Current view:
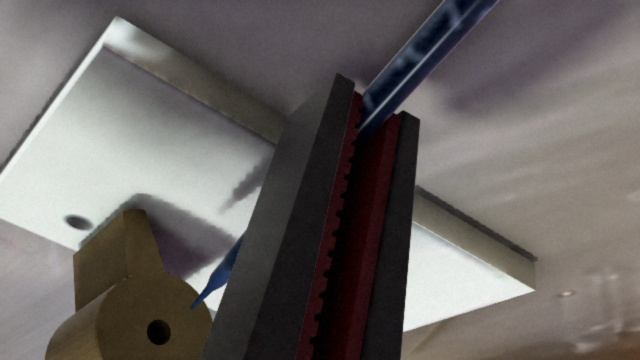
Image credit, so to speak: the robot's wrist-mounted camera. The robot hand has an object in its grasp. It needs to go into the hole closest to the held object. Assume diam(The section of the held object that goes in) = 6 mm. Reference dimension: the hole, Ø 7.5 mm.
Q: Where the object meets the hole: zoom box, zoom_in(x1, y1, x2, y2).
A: zoom_in(140, 240, 260, 360)
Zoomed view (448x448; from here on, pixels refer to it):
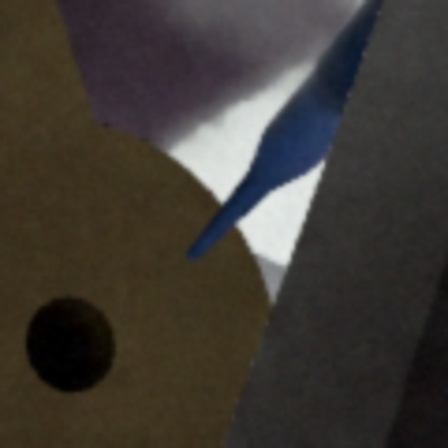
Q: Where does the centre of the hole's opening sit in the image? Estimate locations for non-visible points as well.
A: (71, 344)
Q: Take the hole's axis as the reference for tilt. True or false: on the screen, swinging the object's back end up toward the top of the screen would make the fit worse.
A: True
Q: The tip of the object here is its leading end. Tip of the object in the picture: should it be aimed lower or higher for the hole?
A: higher
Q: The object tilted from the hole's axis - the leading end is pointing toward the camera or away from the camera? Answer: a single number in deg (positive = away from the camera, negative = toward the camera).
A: -5.2
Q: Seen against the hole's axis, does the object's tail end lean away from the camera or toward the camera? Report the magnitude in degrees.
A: 5.2° away
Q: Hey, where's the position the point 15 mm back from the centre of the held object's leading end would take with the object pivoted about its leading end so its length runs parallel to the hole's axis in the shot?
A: (288, 203)
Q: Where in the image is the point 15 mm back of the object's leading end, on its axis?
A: (279, 159)
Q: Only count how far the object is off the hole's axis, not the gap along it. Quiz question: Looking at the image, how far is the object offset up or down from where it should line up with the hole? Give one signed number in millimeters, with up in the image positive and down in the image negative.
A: +2 mm
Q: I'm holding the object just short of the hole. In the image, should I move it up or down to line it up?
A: down
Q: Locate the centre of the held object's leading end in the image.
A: (192, 255)
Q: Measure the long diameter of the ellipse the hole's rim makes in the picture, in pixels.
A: 98
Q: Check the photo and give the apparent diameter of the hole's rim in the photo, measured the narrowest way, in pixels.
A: 88
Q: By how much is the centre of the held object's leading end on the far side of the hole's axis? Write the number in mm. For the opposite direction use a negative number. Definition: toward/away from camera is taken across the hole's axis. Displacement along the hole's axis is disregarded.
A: 7
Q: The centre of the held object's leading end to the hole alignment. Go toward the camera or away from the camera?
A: Toward
